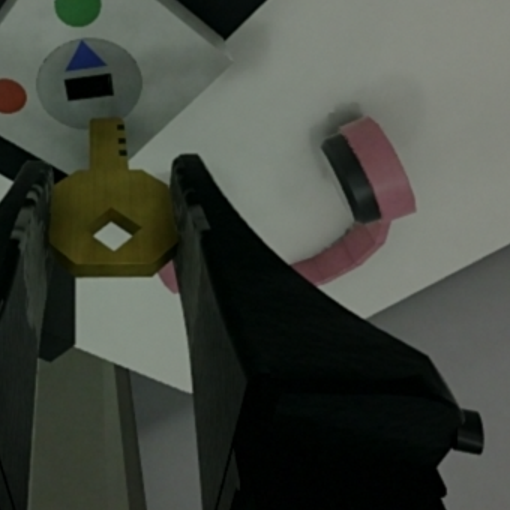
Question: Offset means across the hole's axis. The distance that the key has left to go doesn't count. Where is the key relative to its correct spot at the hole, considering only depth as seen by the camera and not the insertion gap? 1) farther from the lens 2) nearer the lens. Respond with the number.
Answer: 1
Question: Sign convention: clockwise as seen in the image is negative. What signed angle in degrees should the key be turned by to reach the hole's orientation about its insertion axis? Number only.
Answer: 7
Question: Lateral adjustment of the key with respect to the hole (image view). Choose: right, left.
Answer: Left
